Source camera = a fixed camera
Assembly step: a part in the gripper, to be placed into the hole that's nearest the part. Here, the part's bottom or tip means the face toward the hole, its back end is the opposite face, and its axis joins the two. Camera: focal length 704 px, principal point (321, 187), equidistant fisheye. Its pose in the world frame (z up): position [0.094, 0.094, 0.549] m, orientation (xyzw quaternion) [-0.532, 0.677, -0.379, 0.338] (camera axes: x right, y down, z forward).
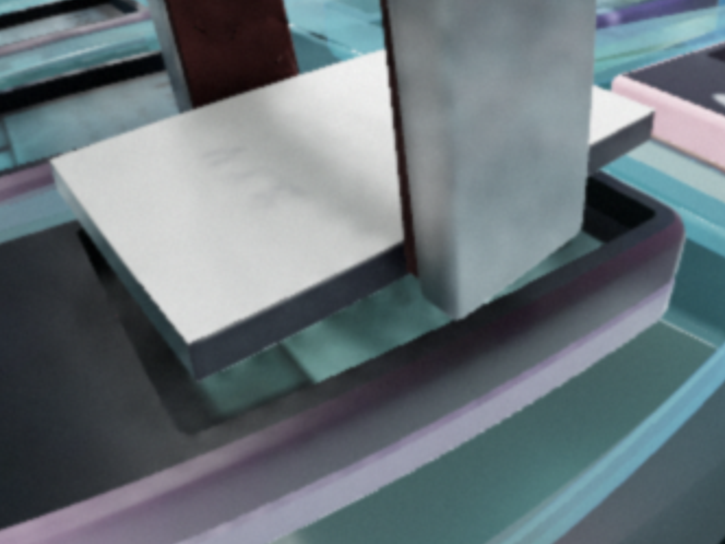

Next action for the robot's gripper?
Roll the part 5° clockwise, as seen from its back end. Then guide it straight in.
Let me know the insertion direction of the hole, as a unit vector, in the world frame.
[0.00, 0.00, -1.00]
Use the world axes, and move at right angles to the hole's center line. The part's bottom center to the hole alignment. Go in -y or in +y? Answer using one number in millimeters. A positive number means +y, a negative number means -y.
-0.5
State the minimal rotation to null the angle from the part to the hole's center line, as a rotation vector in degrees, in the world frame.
[1, 1, 0]
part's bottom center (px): (363, 163)
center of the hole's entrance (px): (368, 224)
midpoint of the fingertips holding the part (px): (343, 159)
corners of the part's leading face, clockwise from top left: (57, 190), (442, 56), (651, 140), (197, 384)
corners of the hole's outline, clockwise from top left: (72, 229), (463, 110), (663, 214), (178, 442)
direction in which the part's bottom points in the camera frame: [0.07, 0.86, 0.51]
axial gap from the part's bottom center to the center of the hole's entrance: 9.0 mm
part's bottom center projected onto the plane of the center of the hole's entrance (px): (365, 224)
